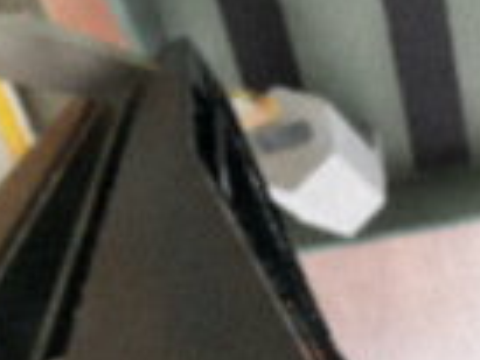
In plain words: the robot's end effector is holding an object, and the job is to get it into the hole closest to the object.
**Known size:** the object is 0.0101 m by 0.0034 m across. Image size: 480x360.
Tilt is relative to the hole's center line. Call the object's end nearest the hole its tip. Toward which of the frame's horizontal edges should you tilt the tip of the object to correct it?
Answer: Toward the bottom edge

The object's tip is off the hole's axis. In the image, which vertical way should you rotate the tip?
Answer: Down

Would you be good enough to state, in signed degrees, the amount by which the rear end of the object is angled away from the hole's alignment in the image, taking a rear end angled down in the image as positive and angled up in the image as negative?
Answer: +13°

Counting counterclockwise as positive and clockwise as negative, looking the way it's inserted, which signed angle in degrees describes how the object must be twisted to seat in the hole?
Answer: -7°

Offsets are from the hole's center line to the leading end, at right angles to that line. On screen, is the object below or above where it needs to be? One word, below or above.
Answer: above

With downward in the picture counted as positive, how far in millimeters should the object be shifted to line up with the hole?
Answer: +3.8 mm

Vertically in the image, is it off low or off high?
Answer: High

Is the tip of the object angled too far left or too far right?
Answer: Too far left

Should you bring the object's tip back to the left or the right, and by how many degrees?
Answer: The right, 3°

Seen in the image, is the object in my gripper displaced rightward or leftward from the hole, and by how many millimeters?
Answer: Leftward, 5.0 mm

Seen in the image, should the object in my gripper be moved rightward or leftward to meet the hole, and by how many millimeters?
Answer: Rightward, 5.0 mm

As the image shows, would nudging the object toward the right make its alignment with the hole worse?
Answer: No
